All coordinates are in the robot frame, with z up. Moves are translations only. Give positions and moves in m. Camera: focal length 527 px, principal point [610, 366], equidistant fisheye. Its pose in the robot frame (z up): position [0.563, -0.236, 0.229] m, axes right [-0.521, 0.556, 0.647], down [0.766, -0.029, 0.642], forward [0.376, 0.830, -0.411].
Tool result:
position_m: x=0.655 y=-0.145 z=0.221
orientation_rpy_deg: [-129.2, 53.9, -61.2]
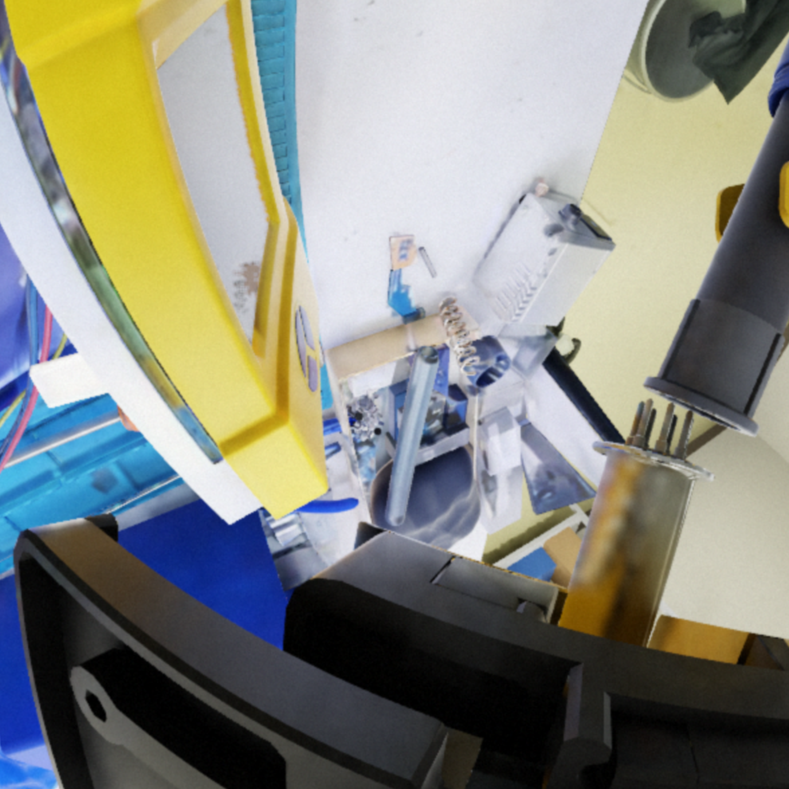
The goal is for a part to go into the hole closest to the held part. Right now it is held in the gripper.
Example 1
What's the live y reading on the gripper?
-0.145 m

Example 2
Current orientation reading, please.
[-129.2, 53.9, -61.2]
